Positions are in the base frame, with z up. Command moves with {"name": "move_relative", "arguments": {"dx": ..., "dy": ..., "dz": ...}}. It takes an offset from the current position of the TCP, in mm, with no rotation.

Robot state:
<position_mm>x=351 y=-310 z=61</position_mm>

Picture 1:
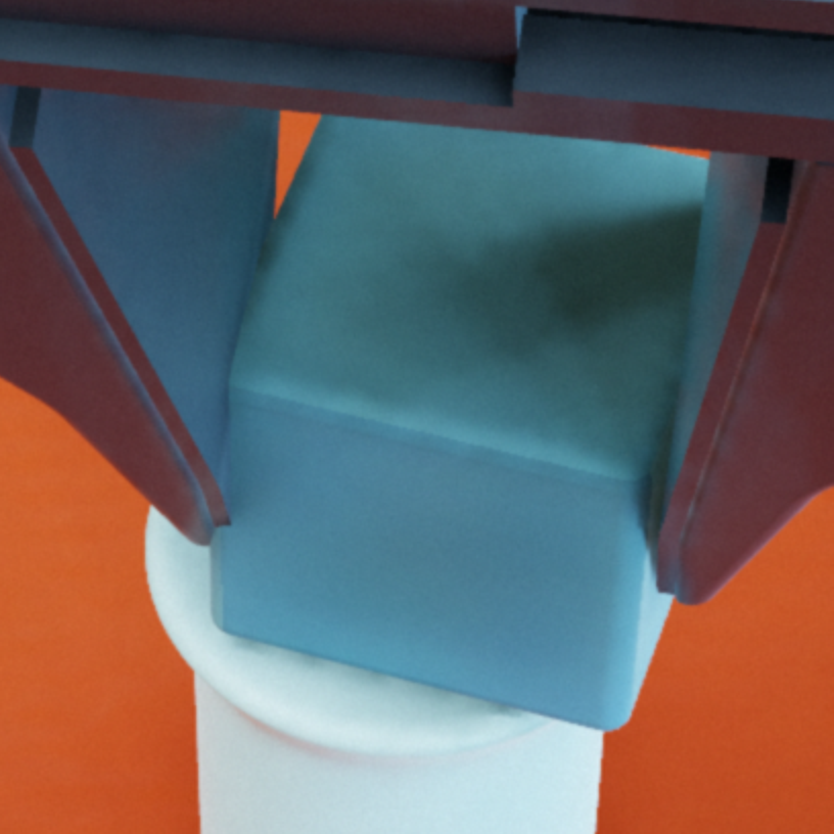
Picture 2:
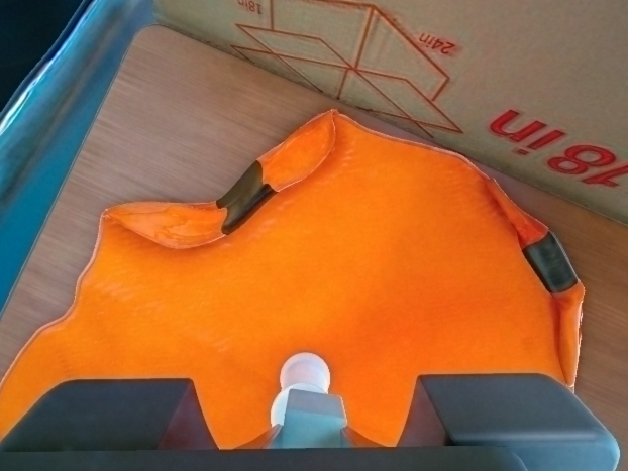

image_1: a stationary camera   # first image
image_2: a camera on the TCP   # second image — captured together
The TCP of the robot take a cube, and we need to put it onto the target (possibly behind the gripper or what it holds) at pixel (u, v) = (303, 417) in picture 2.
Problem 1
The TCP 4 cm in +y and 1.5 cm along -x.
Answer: {"name": "move_relative", "arguments": {"dx": -15, "dy": 40, "dz": 0}}
